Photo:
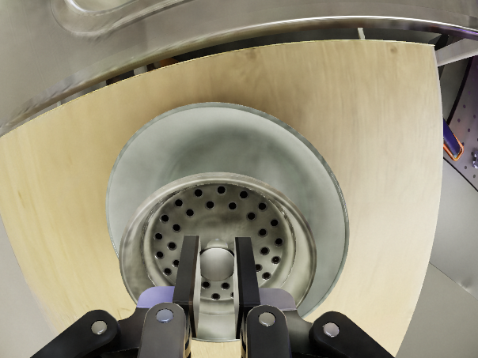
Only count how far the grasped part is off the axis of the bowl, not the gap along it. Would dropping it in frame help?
Yes
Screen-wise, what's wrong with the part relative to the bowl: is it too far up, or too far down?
It's too far up on the screen.
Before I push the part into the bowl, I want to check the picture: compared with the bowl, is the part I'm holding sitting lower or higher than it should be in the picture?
higher
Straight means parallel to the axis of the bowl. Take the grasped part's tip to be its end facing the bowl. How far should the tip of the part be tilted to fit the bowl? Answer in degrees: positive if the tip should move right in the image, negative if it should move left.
+15.6°
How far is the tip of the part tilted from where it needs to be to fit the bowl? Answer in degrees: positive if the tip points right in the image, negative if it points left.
-15.6°
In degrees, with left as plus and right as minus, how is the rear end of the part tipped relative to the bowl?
-15.6°
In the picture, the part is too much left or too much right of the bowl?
Too much right
